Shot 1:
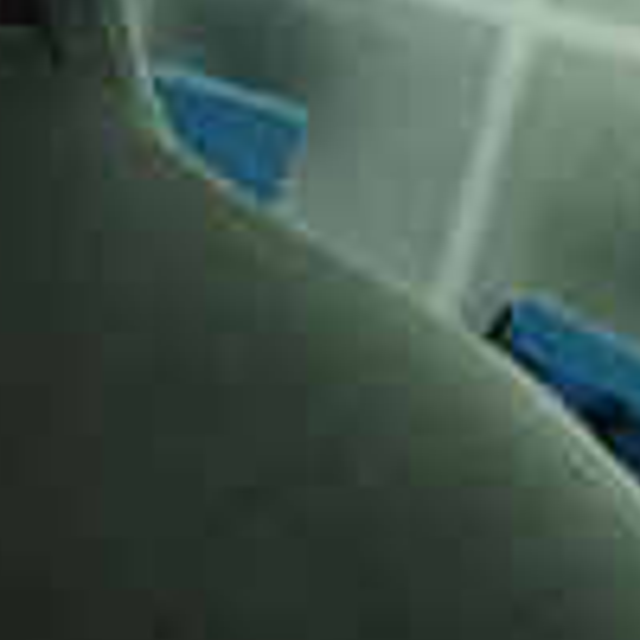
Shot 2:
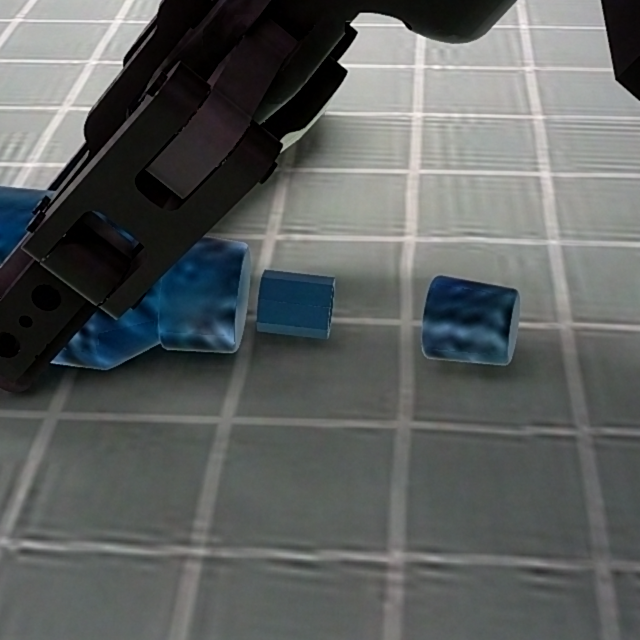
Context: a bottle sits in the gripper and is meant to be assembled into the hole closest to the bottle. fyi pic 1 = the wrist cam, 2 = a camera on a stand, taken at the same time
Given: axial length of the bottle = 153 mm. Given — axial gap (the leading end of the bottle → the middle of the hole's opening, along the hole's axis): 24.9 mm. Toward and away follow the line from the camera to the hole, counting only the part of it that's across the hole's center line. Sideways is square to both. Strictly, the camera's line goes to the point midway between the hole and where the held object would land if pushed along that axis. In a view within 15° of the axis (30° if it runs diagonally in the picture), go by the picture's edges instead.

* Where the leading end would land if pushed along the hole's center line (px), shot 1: (513, 296)
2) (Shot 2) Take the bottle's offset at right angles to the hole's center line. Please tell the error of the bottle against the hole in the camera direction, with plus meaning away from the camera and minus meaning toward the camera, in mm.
+9 mm
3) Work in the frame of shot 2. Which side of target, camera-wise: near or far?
Far.
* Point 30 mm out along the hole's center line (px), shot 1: (191, 231)
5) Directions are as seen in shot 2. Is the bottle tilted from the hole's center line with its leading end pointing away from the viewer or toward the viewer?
Away
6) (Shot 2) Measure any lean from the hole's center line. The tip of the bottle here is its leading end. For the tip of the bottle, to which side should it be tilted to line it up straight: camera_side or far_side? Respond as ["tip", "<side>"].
["tip", "camera_side"]
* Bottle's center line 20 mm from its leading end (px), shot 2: (247, 298)
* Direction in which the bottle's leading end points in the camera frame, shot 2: [0.99, 0.11, -0.06]
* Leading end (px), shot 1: (283, 179)
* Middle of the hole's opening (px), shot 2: (429, 316)
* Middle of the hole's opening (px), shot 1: (471, 377)
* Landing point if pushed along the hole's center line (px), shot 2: (435, 322)
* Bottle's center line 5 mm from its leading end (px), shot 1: (233, 163)
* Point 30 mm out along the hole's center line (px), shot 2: (302, 299)
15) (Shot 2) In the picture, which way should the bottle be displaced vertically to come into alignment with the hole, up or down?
Up
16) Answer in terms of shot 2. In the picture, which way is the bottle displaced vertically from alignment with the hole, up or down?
Down
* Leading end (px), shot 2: (331, 308)
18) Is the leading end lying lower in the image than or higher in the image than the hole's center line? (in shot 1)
Higher
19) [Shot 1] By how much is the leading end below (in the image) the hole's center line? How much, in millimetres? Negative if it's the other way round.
-9
